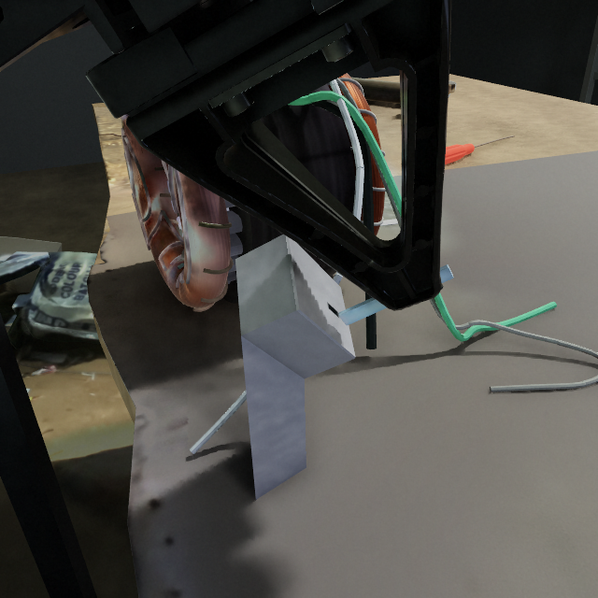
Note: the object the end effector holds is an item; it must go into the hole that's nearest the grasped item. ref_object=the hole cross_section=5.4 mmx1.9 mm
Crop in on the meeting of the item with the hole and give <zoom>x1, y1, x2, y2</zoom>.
<zoom>310, 270, 410, 370</zoom>
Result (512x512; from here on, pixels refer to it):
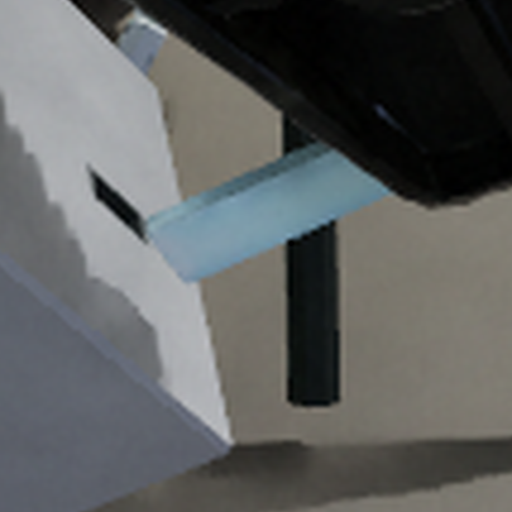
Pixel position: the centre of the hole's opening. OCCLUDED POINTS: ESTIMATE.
(118, 205)
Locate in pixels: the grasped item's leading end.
(162, 253)
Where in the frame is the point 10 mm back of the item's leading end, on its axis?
(331, 179)
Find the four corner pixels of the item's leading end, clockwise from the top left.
(139, 219), (183, 270), (185, 286), (141, 235)
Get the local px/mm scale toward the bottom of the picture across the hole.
18.2
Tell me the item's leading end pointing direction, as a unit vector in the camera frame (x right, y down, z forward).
[-0.84, 0.40, 0.36]
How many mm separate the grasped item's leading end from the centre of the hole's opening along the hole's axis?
2.7 mm
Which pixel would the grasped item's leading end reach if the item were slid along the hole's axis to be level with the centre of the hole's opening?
(119, 272)
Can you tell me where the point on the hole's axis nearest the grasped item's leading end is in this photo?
(160, 186)
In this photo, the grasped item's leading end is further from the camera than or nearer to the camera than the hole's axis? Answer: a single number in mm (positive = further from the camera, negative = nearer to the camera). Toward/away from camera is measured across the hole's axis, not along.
-4.4
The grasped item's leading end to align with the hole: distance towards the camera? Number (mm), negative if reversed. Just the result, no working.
-4.4
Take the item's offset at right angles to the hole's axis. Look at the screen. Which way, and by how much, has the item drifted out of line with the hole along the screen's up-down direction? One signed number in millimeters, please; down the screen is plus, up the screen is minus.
+3.3 mm
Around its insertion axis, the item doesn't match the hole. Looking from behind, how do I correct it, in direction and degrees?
Counter-clockwise by 10.6°
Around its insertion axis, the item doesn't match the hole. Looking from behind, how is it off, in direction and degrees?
Clockwise by 10.6°
